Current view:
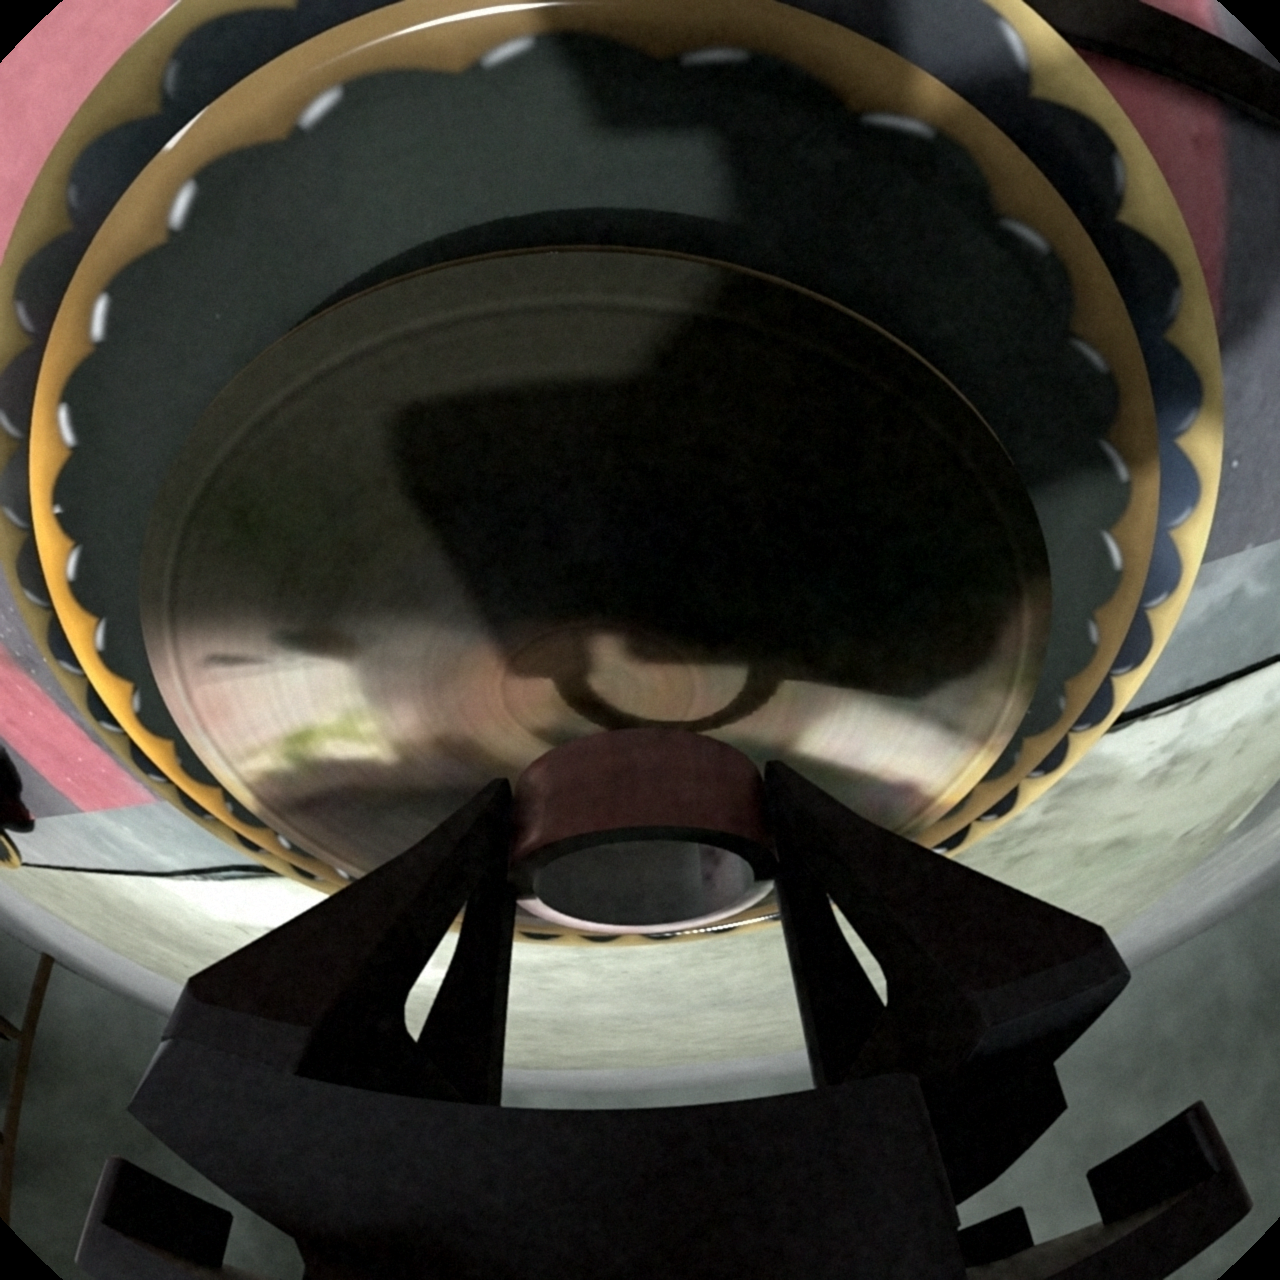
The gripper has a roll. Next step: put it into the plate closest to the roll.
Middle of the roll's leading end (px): (639, 805)
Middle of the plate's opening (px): (593, 782)
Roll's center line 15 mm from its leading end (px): (642, 869)
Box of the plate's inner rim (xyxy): [171, 312, 1023, 923]
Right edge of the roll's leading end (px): (761, 800)
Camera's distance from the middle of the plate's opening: 13.9 cm
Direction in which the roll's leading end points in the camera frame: [-0.04, -0.68, 0.73]
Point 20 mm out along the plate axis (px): (592, 859)
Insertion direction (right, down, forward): [-0.03, -0.69, 0.72]
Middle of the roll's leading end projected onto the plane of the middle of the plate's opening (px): (637, 759)
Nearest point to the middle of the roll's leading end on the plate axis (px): (592, 826)
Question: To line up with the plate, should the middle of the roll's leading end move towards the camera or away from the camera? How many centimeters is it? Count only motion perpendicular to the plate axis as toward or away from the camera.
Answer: Away, 0.93 cm
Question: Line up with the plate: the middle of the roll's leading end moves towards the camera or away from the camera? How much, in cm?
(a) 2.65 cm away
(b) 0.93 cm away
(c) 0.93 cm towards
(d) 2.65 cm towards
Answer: b
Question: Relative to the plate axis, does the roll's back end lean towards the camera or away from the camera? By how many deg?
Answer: Towards, 0.7°
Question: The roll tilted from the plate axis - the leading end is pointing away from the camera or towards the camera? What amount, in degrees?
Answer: Away, 0.7°
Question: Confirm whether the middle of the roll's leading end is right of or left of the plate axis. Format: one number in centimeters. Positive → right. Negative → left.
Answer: +1.00
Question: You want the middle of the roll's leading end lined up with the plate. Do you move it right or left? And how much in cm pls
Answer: Left, 1.00 cm
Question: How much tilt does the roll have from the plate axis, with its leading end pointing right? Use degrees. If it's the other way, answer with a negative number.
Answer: -0.5
